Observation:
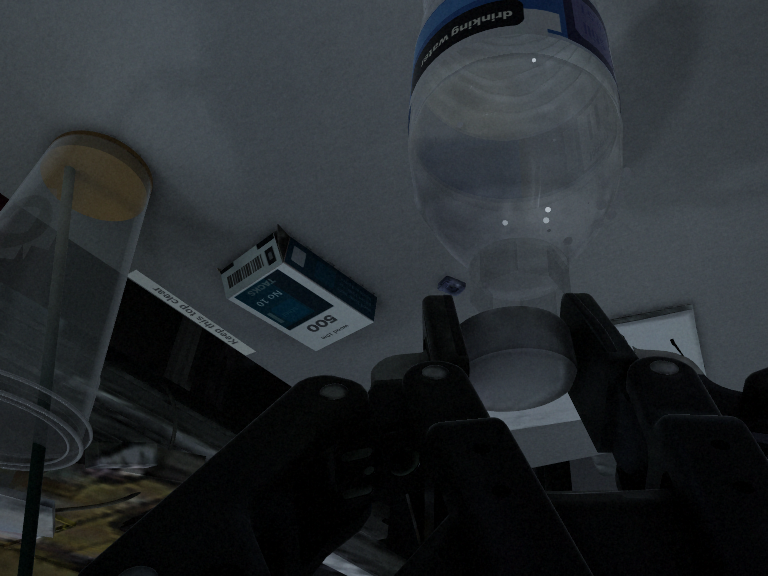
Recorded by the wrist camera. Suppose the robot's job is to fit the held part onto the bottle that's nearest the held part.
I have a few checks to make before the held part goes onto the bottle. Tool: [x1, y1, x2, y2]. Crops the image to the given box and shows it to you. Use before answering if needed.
[400, 220, 600, 420]
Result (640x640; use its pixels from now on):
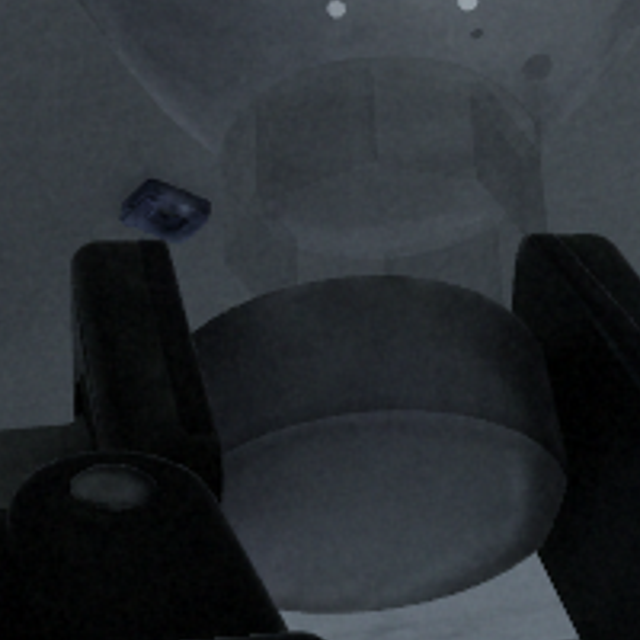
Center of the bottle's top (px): (383, 251)
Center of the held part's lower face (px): (344, 384)
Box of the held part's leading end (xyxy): [149, 267, 544, 486]
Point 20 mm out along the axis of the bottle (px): (393, 477)
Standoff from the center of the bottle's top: 0.009 m
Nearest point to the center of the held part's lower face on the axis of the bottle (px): (387, 349)
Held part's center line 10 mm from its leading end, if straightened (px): (347, 499)
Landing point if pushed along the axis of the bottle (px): (341, 288)

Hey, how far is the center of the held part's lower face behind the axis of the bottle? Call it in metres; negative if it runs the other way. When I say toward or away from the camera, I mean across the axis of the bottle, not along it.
0.005

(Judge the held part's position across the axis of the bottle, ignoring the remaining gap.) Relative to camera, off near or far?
Far

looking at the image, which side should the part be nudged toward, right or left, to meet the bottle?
right
